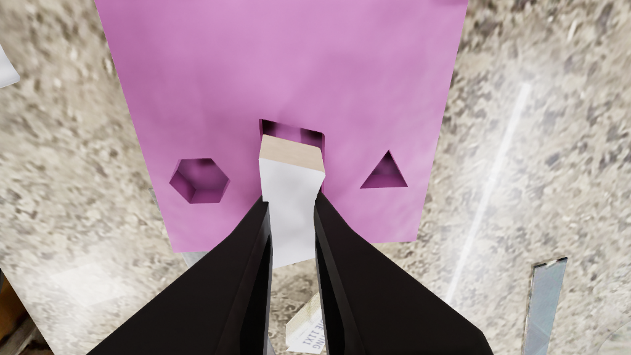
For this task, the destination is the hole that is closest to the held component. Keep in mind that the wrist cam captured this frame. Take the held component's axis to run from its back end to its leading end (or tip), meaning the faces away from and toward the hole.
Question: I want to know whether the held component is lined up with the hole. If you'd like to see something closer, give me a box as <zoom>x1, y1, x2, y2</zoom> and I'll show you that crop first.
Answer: <zoom>200, 70, 430, 300</zoom>
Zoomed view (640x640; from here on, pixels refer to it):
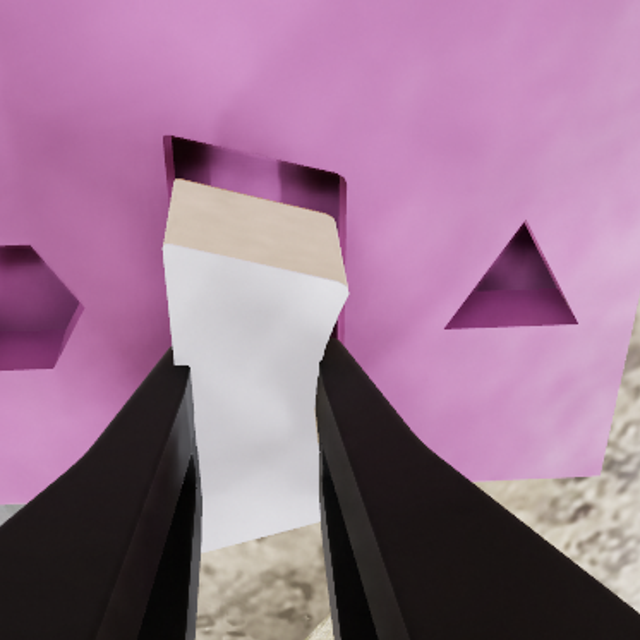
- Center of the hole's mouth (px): [262, 301]
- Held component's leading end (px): [261, 333]
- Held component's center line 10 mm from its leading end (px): [262, 375]
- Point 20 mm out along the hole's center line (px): [264, 384]
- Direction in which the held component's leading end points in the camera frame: [-0.07, -0.52, 0.85]
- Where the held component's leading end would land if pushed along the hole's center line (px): [261, 314]
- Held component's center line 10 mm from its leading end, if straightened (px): [262, 375]
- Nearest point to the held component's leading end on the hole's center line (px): [262, 320]
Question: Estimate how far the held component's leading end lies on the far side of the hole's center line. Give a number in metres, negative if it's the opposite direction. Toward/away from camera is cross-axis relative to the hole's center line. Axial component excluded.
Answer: +0.002
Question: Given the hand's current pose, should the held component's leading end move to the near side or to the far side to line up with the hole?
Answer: Near side
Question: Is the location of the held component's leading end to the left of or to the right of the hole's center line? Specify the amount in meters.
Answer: 0.000 m
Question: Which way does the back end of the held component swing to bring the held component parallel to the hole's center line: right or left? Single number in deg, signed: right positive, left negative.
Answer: 0
